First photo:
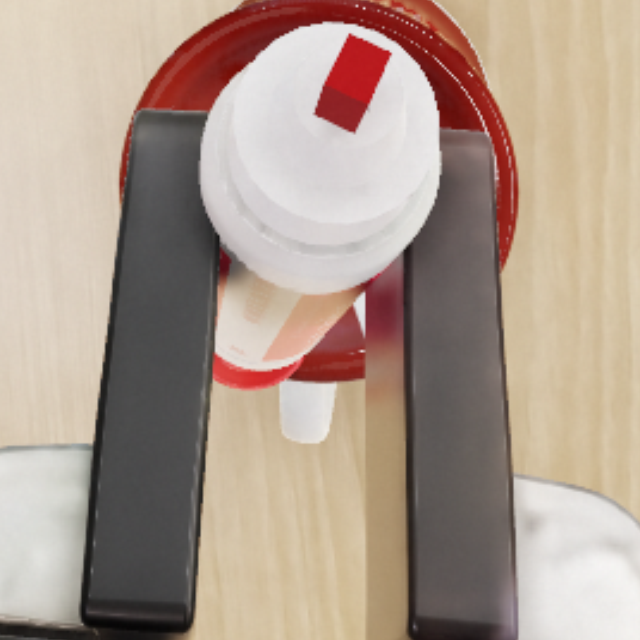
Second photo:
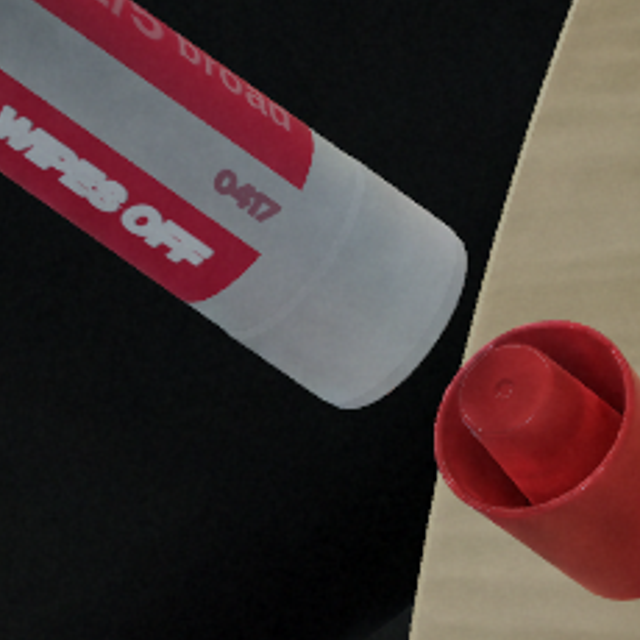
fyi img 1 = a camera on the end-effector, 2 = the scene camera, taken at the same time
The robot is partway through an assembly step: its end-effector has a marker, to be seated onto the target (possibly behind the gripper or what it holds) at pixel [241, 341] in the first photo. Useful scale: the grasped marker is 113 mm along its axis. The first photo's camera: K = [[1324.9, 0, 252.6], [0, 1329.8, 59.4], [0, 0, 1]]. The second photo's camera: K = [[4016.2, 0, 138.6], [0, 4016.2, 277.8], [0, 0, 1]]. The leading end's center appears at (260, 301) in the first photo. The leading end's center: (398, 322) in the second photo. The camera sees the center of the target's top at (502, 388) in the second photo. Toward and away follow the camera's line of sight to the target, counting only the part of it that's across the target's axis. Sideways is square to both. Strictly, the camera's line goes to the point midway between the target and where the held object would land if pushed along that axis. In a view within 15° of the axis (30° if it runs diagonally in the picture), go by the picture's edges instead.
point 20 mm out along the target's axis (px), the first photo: (220, 395)
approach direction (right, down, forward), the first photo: [0.12, -0.13, 0.98]
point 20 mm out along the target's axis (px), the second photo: (390, 282)
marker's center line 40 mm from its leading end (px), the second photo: (33, 63)
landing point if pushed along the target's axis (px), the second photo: (431, 353)
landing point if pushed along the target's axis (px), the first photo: (265, 287)
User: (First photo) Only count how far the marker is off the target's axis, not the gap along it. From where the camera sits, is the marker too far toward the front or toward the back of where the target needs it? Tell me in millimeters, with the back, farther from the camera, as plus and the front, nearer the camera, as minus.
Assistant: -8.5 mm
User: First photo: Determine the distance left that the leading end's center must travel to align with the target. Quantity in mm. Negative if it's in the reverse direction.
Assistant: +0.5
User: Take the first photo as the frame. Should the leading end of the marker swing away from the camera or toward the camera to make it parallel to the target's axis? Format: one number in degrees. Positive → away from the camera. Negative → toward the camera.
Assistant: -25.8
